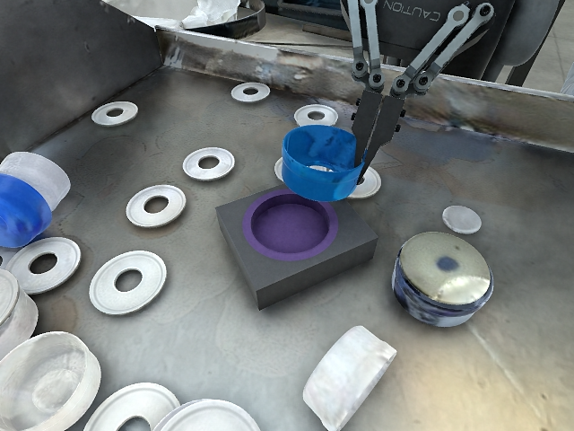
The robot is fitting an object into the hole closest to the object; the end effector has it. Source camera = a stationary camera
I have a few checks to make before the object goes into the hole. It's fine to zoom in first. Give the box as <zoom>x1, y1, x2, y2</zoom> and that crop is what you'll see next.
<zoom>180, 110, 400, 330</zoom>
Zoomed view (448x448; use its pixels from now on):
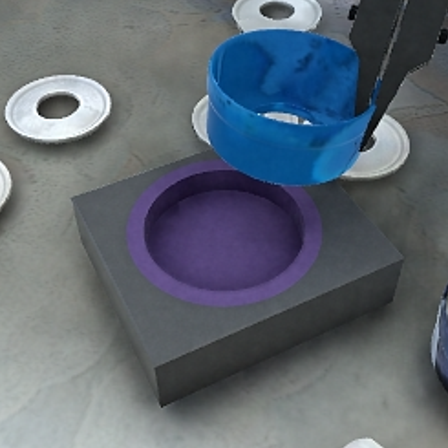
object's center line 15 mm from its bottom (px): (289, 104)
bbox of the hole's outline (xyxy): [143, 169, 304, 291]
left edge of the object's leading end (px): (207, 130)
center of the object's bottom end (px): (282, 138)
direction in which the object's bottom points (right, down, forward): [-0.09, 0.72, 0.69]
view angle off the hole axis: 41.6°
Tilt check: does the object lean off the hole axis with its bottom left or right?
left
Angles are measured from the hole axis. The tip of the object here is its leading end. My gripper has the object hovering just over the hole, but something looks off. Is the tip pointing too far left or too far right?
Too far left.
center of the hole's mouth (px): (224, 225)
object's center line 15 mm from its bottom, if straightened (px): (284, 106)
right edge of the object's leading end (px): (356, 146)
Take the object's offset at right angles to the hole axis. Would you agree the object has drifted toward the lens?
No
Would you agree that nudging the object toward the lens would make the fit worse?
No
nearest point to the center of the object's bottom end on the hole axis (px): (223, 175)
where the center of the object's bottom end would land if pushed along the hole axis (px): (279, 188)
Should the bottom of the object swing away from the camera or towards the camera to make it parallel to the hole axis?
away
